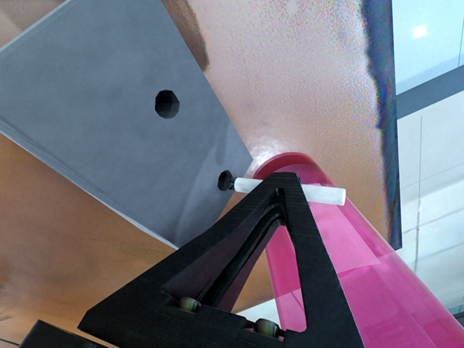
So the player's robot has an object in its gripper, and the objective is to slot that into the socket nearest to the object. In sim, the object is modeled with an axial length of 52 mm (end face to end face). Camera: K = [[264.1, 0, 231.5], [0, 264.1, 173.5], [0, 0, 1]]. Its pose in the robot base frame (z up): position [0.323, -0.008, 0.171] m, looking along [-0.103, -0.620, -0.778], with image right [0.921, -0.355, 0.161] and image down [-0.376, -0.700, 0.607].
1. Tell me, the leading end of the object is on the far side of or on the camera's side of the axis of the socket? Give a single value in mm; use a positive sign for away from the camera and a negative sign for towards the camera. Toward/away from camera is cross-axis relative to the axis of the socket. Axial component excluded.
-5.1
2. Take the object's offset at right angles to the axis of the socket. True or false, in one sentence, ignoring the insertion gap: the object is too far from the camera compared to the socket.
False, it is not too far from the camera.
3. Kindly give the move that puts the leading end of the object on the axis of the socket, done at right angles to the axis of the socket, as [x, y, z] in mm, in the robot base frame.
[2.4, -3.9, -2.4]
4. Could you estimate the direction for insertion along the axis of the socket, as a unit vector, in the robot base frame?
[-0.70, 0.00, -0.71]
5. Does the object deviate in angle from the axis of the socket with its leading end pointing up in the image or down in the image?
Down
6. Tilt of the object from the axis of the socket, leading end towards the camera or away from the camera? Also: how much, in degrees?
Towards, 10 deg
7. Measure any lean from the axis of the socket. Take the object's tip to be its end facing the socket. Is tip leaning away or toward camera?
toward
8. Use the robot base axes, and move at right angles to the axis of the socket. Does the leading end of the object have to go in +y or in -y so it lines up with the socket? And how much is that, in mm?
-y, 3.9 mm
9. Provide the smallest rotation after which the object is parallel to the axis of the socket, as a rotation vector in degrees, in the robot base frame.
[-3, -11, 3]
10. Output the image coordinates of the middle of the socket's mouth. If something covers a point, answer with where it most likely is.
(225, 181)
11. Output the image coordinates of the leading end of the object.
(227, 182)
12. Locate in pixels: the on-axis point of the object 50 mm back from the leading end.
(338, 196)
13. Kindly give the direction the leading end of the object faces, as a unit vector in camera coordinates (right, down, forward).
[-0.88, -0.09, 0.47]
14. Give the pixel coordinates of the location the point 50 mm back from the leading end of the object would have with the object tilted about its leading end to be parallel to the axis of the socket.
(330, 209)
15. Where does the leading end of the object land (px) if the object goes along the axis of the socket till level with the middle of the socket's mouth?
(218, 180)
